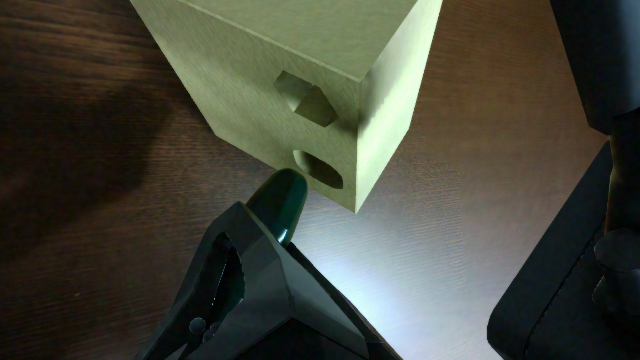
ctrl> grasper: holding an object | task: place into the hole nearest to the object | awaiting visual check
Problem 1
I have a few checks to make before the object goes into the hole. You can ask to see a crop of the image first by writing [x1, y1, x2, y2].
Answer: [110, 40, 380, 310]
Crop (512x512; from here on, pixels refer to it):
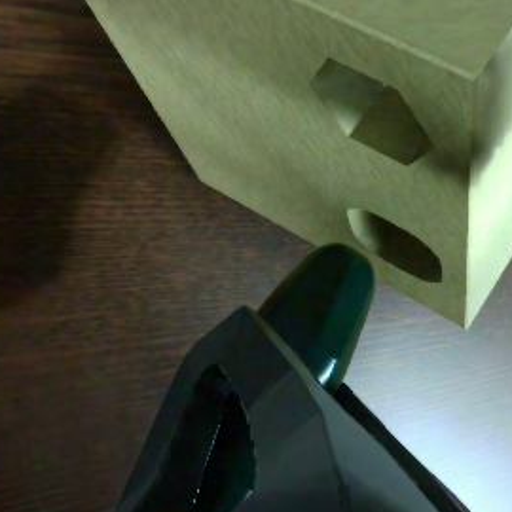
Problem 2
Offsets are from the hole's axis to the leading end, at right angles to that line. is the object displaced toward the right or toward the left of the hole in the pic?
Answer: toward the left
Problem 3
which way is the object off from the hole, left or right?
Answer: left
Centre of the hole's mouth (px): (394, 246)
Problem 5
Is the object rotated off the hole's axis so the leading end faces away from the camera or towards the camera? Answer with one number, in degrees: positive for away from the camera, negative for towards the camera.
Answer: +5
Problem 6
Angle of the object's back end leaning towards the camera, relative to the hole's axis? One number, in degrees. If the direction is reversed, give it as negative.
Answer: +5
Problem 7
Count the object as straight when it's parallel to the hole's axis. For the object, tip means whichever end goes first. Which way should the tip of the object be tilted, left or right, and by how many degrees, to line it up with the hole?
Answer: Right, 5 degrees
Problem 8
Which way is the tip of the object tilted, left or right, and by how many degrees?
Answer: Left, 5 degrees
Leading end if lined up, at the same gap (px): (386, 258)
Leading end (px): (353, 251)
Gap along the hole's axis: 2.9 mm
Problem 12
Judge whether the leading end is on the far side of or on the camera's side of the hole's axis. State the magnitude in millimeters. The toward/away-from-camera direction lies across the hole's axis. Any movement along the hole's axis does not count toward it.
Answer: Far side, 8.3 mm
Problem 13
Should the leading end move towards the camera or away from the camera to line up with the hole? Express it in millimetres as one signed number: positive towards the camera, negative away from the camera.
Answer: +8.3
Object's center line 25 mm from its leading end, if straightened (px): (279, 356)
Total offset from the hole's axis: 10.3 mm
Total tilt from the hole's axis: 7 degrees
